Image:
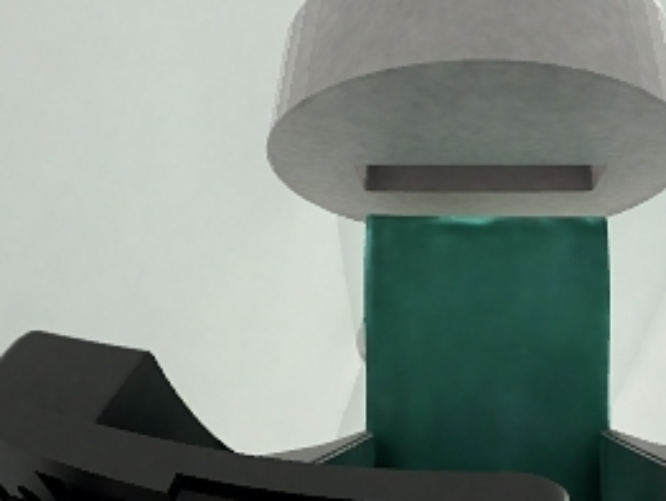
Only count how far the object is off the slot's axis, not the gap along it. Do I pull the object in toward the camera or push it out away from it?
Pull it in toward the camera, 10.4 mm.

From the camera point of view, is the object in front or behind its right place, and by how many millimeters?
Behind, 10.4 mm

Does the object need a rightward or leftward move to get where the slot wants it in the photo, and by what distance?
Leftward, 1.6 mm

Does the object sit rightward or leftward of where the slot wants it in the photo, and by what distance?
Rightward, 1.6 mm
